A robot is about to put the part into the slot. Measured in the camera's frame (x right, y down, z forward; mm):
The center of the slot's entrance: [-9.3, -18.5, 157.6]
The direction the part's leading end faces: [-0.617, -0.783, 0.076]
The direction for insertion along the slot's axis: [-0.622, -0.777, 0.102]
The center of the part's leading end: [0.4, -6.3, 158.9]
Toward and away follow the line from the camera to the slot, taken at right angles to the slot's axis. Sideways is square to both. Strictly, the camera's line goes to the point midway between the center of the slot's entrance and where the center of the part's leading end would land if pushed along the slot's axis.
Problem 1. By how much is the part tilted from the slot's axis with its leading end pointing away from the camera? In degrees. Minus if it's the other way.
-2
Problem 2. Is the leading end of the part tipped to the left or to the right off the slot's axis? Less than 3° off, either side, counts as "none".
none
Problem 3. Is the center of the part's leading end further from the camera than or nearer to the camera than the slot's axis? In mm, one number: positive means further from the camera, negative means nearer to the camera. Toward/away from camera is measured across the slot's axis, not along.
2.9
